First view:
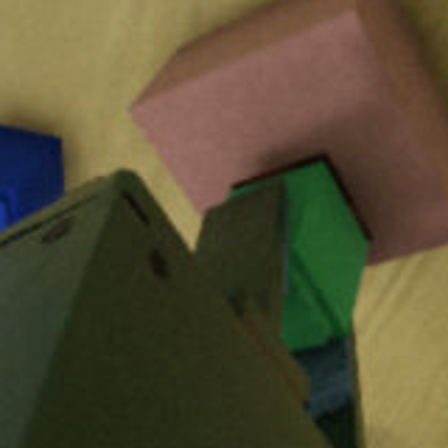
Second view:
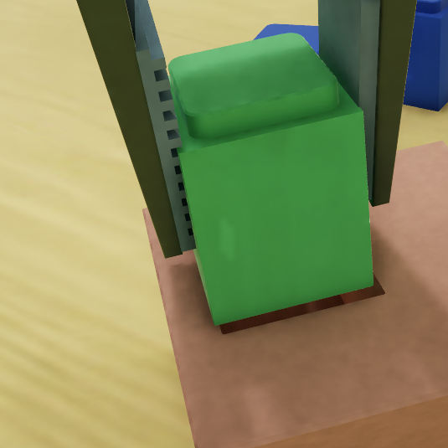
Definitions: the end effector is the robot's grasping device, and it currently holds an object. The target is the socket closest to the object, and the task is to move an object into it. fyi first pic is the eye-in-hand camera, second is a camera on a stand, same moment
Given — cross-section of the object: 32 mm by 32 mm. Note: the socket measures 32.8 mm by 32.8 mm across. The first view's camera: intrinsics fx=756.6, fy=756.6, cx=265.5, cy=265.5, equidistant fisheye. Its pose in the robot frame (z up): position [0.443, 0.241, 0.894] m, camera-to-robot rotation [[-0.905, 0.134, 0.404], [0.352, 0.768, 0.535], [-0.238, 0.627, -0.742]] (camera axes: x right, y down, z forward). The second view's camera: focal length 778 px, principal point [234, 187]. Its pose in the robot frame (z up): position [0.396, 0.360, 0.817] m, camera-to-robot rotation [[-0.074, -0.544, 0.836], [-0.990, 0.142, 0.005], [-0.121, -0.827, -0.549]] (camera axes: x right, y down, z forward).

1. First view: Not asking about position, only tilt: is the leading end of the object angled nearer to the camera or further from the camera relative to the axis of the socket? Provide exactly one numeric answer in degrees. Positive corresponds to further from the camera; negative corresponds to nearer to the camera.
-1
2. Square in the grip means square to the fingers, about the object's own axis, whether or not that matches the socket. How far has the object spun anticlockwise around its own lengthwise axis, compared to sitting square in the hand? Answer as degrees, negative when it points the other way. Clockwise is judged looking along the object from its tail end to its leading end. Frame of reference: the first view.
0
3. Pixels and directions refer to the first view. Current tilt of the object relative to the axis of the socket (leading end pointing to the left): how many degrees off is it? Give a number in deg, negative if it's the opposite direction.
0
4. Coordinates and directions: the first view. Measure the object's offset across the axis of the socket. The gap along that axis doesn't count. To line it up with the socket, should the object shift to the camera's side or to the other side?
the camera's side
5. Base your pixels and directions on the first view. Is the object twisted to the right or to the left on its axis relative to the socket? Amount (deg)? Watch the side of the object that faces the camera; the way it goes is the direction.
1° right
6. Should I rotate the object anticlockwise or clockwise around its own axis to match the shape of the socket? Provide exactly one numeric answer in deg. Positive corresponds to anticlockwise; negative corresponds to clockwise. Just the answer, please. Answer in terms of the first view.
1
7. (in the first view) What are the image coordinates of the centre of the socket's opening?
[301, 212]
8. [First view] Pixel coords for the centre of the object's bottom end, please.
[299, 217]
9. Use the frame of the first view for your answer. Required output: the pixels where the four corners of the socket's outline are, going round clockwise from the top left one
[229, 185], [325, 151], [373, 239], [281, 266]
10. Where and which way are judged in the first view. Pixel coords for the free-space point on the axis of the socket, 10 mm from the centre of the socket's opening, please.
[294, 232]
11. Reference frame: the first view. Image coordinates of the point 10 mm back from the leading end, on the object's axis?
[292, 238]
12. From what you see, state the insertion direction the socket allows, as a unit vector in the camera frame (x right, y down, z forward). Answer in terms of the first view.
[0.24, -0.63, 0.74]
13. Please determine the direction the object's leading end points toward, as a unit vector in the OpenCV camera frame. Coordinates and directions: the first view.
[0.25, -0.64, 0.72]
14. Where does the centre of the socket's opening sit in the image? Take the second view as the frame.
[282, 263]
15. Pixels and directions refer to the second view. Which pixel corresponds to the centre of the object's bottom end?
[274, 258]
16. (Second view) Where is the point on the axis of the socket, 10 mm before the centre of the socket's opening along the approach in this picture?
[277, 224]
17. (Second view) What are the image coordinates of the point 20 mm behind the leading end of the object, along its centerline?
[263, 178]
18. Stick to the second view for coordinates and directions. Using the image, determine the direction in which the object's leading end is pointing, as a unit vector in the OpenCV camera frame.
[0.14, 0.83, 0.54]
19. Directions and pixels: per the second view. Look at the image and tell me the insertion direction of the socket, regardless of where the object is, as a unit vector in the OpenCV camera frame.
[0.12, 0.83, 0.55]
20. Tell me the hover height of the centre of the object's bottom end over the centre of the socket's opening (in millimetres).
0.8
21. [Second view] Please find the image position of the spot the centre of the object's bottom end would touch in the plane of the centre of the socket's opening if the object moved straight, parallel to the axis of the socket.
[275, 261]
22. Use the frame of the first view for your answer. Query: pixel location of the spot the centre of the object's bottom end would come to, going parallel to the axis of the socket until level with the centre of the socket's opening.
[300, 216]
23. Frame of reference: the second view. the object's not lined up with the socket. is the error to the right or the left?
to the left
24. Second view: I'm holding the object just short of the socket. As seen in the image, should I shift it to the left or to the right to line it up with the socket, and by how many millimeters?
To the right, 1.4 mm
